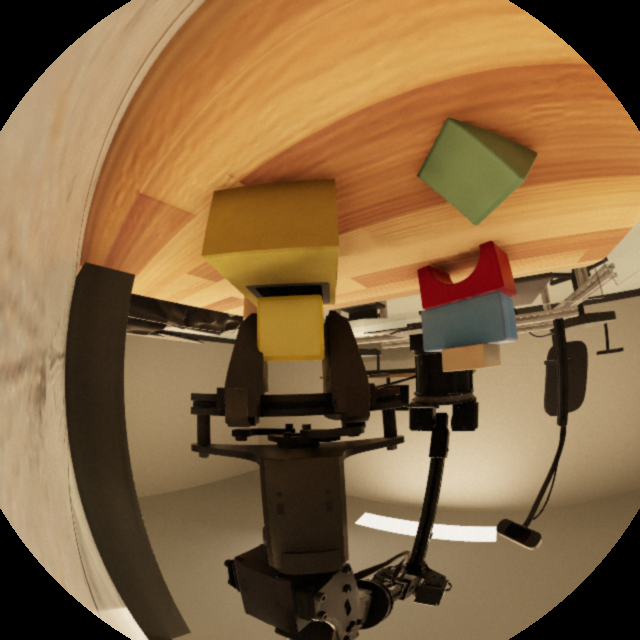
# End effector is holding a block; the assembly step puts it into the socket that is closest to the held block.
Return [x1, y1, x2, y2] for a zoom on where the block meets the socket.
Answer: [220, 260, 350, 390]
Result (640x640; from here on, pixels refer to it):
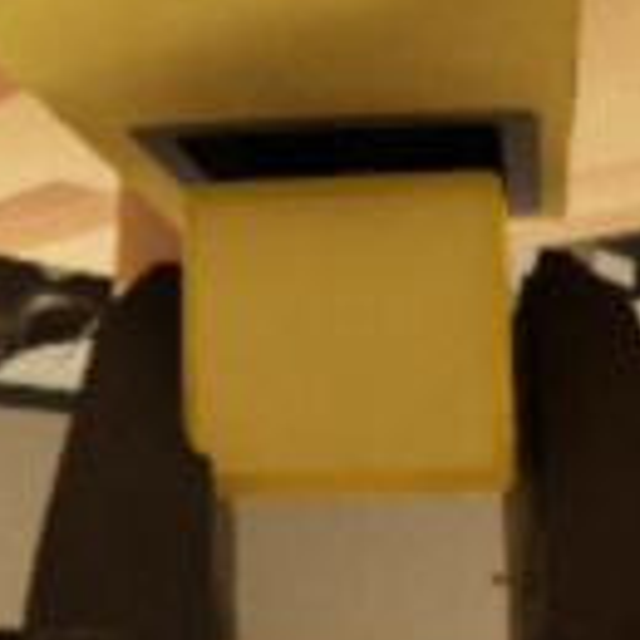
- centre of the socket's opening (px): (354, 174)
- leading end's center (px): (359, 203)
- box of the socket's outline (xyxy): [170, 122, 508, 216]
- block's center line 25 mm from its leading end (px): (364, 449)
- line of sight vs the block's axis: 78 deg
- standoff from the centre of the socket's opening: 3.1 mm
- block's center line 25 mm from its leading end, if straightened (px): (360, 448)

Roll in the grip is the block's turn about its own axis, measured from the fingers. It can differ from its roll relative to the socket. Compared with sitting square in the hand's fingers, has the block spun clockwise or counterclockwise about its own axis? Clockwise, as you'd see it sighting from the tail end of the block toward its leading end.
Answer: counterclockwise

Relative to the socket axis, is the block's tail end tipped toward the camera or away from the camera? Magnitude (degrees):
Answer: away, 3 deg

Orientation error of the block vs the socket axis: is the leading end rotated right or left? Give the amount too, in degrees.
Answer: left, 1 deg

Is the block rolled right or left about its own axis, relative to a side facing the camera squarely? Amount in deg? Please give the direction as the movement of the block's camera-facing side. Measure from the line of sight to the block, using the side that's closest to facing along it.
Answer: left, 8 deg
